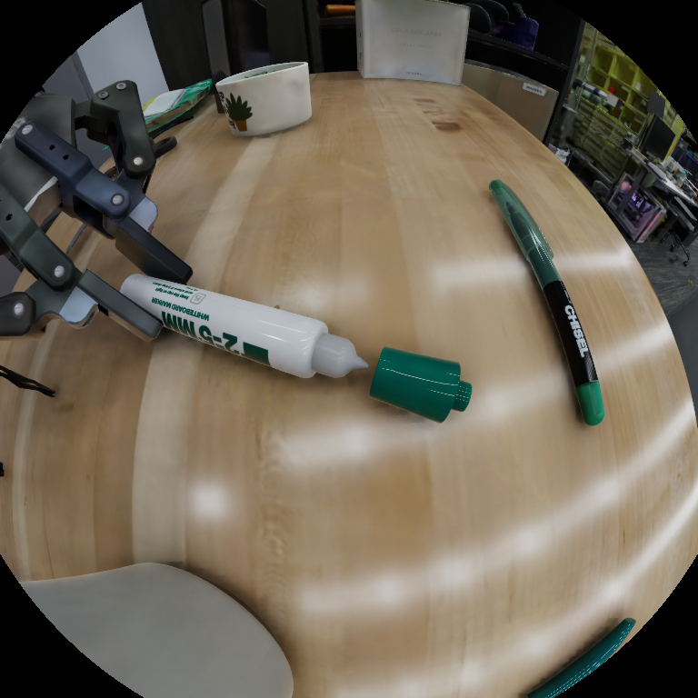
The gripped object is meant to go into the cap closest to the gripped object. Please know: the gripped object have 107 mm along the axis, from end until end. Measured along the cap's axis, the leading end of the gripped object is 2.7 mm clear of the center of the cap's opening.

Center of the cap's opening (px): (376, 371)
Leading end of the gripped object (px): (368, 366)
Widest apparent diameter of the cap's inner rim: 48 px
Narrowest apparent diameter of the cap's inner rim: 3 px
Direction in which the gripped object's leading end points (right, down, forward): [0.95, 0.28, -0.17]
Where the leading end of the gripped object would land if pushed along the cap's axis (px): (377, 369)

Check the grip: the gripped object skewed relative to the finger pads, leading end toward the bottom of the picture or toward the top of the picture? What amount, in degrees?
1° down

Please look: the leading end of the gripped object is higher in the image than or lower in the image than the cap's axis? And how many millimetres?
0.6 mm higher

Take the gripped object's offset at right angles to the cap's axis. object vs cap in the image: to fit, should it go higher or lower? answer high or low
low

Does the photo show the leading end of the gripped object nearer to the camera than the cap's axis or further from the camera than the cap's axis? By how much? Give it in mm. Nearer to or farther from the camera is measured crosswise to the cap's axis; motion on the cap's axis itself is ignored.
Unclear from this view: probably between 10.0 mm nearer and 11.0 mm further. A closer look or another angle would help.
